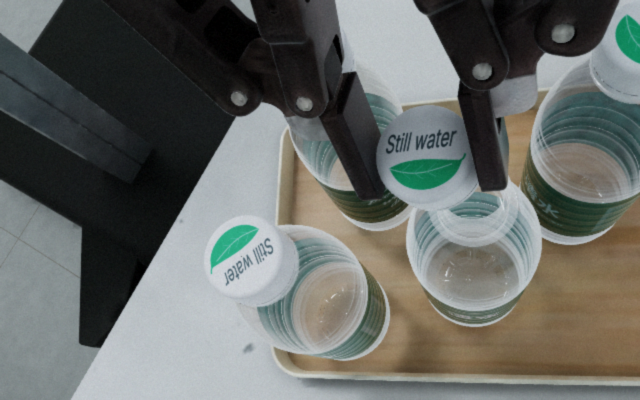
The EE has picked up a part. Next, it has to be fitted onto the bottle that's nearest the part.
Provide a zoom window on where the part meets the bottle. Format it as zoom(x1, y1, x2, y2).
zoom(300, 90, 550, 340)
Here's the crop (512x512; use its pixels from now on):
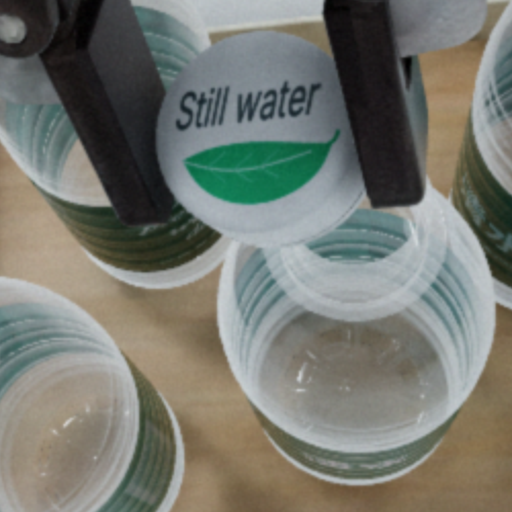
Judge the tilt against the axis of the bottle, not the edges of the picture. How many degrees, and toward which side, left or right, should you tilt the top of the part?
11 degrees, right
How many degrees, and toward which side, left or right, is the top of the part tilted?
11 degrees, left
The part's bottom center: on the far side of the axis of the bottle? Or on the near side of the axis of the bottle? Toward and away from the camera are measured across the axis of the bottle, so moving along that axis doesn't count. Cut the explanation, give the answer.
Far side
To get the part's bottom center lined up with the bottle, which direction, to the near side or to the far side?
Near side
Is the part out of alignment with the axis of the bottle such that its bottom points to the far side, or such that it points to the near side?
Far side
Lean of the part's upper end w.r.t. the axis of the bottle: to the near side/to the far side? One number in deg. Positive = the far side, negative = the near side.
-10
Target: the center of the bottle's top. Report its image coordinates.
[353, 201]
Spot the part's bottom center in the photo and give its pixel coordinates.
[276, 149]
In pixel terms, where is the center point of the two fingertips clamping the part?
[272, 174]
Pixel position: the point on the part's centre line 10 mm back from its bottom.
[261, 137]
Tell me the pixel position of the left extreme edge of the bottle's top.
[274, 208]
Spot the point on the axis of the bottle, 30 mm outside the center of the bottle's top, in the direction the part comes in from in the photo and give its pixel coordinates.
[353, 131]
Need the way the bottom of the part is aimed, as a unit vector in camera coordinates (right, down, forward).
[0.43, 0.13, 0.89]
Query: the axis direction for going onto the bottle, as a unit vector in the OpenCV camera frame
[0.26, 0.31, 0.91]
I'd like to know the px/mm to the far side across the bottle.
5.7
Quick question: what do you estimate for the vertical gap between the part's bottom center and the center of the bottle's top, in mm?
8.2 mm
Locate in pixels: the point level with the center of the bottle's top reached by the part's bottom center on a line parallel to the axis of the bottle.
[279, 167]
